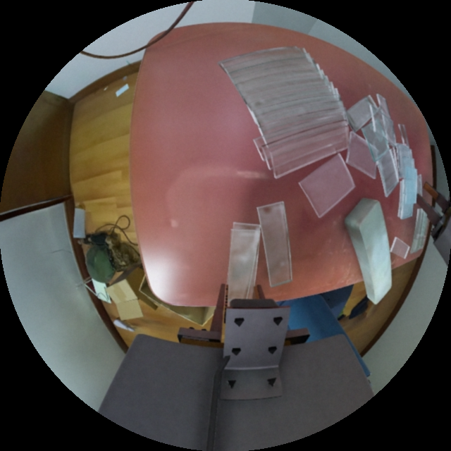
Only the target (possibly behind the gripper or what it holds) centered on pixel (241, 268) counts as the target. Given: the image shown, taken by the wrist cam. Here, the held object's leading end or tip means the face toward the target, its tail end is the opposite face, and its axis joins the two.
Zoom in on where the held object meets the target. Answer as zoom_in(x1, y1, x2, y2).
zoom_in(170, 180, 310, 320)
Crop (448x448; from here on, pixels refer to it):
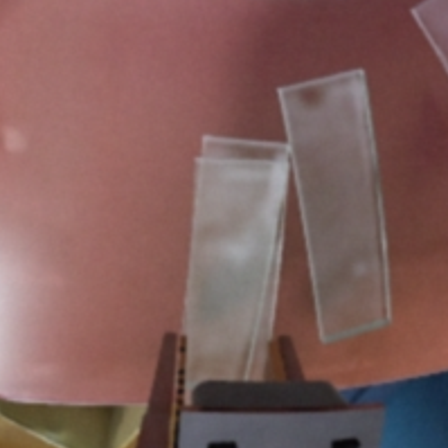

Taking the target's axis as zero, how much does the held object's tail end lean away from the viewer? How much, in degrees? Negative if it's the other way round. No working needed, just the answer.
-7

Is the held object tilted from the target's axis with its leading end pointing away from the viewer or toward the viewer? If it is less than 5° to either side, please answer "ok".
Away

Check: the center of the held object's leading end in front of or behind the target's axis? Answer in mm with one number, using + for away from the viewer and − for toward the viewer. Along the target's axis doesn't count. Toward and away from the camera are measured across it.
4.4

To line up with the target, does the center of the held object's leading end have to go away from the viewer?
No

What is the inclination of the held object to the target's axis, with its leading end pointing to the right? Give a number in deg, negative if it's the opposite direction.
1

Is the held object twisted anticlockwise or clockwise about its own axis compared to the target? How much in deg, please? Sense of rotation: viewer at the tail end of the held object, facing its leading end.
Anticlockwise, 3°

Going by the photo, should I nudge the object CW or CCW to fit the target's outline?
Nudge it 3° CW.
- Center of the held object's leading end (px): (230, 308)
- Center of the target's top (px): (228, 283)
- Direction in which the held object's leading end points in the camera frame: [0.03, -0.14, 0.99]
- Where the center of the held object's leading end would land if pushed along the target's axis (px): (227, 295)
